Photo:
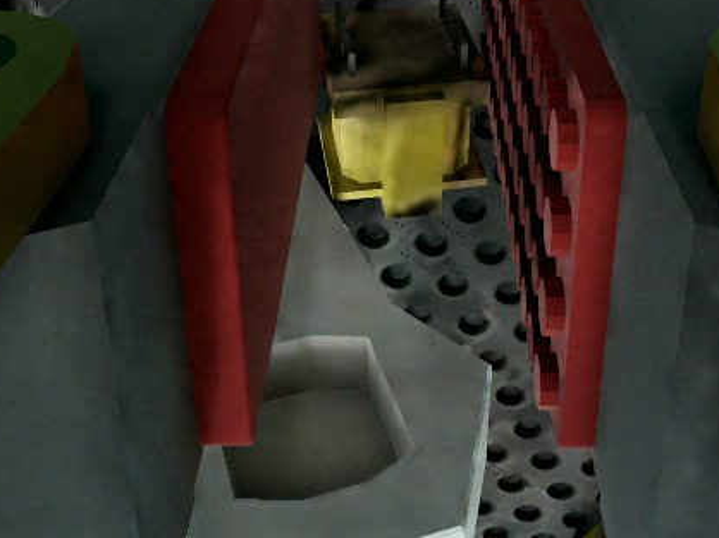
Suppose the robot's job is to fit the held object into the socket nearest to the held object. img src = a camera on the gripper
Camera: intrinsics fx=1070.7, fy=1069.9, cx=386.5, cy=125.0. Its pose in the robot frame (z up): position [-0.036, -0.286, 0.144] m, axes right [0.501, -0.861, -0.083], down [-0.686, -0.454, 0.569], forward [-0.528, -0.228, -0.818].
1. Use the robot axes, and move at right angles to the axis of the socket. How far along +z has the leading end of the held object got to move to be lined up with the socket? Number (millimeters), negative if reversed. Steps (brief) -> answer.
Move right ≈ -11.2 mm, along [0.51, -0.85, -0.14]
Move farther from the camera ≈ -4.1 mm, along [-0.07, 0.12, -0.99]
z: -11.2 × -0.14 + -4.1 × -0.99 = 5.6 mm
=> 5.6

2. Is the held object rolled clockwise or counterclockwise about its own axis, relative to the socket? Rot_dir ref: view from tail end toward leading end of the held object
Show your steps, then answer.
Across its leading end, its midline runs from x=325, y=170 to x=470, y=156
Matched to the socket, that would run from x=327, y=177 to x=467, y=149
So it's rolled about 9° clockwise
=> Clockwise

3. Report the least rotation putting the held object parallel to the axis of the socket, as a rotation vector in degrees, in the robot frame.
[0, 0, 0]

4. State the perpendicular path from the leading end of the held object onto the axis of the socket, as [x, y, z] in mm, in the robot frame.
[-5.4, 9.0, 5.6]

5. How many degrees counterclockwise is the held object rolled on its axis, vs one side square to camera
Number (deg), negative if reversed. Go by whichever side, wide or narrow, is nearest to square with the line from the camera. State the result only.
10

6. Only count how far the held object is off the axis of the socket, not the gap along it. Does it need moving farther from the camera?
No.

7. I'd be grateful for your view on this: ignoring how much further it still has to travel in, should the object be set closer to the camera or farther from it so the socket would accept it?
closer

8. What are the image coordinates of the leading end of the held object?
x=398, y=163

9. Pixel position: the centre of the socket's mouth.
x=306, y=411

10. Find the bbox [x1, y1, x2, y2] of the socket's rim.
[206, 335, 411, 500]

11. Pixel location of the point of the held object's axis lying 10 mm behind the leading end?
x=398, y=80

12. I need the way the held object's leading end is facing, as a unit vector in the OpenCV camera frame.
[0.00, 0.83, 0.56]

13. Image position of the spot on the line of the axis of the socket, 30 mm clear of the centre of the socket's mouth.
x=290, y=212

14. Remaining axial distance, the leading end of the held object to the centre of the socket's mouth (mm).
32.5 mm

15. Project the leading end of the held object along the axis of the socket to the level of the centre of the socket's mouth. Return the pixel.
x=399, y=379

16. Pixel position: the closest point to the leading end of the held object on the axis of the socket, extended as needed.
x=289, y=192
